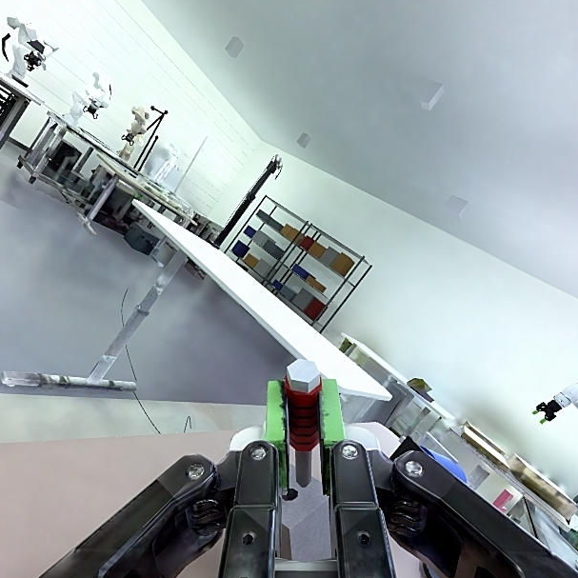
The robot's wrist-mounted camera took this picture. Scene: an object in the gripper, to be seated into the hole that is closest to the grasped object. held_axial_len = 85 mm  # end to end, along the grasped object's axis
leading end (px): (303, 483)
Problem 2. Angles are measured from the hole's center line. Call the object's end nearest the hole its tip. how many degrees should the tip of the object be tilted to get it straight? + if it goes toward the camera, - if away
+25°
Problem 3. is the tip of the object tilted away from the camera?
yes
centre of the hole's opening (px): (289, 494)
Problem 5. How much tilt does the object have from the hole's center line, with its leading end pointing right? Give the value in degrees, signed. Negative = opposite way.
-2
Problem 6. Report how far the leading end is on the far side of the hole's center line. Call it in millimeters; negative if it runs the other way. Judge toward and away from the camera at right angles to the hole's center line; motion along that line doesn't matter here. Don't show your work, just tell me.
-2.3
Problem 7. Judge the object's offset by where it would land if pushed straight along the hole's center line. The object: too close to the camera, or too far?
Too close
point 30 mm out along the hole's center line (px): (285, 443)
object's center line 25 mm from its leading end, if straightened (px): (300, 440)
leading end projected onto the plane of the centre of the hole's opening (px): (304, 495)
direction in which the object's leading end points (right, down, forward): [0.02, 0.82, 0.57]
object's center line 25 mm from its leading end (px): (303, 456)
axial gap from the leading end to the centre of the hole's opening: 7.7 mm
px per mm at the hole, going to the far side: 1.3
